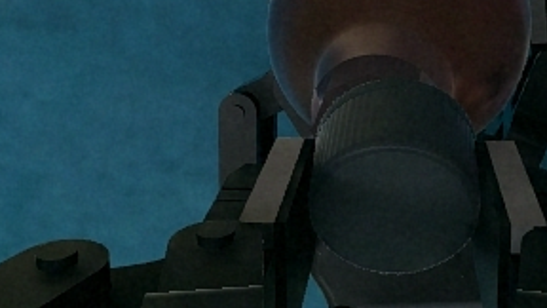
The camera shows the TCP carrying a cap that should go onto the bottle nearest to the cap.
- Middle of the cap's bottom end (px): [396, 144]
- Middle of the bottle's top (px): [375, 131]
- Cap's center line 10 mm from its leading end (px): [394, 178]
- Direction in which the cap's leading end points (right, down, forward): [0.02, -0.46, 0.89]
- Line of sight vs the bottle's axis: 30°
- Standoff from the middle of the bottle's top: 3 mm
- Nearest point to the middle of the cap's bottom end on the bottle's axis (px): [373, 139]
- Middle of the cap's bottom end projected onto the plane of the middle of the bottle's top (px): [397, 136]

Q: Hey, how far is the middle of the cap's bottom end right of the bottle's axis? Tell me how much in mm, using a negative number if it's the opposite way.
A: +4

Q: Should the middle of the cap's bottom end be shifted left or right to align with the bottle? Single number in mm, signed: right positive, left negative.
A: -4

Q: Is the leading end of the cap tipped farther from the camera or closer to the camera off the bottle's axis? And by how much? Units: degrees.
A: 6° closer

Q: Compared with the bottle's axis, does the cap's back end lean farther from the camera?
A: Yes

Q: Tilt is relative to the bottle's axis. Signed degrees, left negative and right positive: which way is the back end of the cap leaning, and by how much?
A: +5°

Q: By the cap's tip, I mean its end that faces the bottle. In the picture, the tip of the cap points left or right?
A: left
